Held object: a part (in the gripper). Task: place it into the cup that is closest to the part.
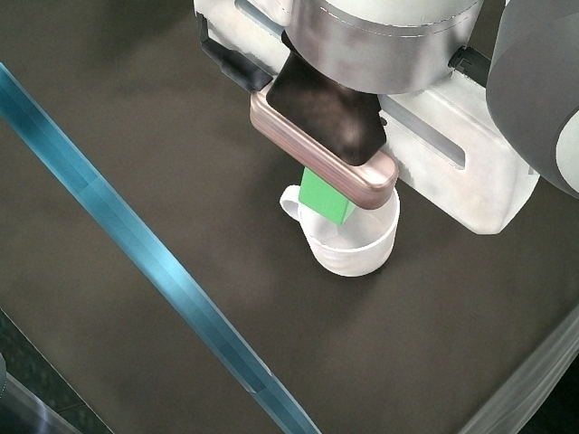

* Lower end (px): (331, 197)
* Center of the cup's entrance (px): (348, 206)
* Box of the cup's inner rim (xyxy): [301, 166, 396, 249]
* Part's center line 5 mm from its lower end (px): (333, 192)
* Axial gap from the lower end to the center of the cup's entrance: 14 mm
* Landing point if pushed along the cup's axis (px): (333, 207)
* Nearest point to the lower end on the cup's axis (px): (347, 196)

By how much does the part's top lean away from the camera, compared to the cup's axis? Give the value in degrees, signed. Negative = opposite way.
6

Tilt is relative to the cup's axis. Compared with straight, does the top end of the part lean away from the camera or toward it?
away

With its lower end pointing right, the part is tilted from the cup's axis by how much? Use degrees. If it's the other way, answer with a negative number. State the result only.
-14

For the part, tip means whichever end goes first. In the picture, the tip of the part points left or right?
left

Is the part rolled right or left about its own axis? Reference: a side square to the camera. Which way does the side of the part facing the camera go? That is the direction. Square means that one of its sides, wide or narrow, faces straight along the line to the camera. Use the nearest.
Left
